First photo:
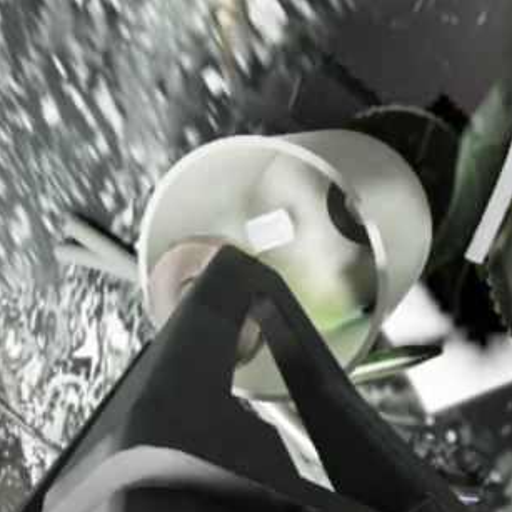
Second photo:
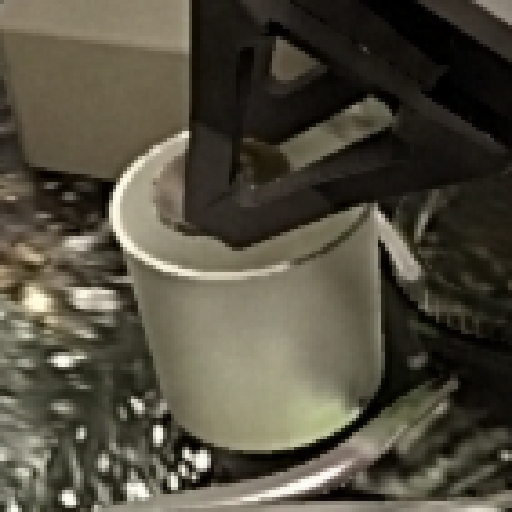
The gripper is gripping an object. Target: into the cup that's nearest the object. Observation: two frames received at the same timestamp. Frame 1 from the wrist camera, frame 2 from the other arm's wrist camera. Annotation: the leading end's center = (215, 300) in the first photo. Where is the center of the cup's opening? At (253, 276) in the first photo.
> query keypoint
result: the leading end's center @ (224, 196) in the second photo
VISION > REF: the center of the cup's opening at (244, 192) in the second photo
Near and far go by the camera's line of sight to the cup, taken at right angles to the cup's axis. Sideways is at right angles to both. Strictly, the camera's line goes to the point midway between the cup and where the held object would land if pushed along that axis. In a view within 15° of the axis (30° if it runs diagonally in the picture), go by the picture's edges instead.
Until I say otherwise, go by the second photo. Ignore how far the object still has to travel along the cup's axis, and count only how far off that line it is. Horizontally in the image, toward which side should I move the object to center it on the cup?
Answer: The right.
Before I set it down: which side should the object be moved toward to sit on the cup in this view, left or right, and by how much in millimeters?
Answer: Right, 4.5 millimeters
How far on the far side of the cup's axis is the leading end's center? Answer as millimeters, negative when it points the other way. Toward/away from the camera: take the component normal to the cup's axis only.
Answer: -7.3
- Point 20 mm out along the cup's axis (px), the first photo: (210, 302)
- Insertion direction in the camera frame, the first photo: [0.44, -0.33, 0.83]
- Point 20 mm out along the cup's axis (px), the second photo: (233, 117)
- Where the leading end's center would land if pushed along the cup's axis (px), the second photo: (227, 215)
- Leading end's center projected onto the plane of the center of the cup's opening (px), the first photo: (225, 294)
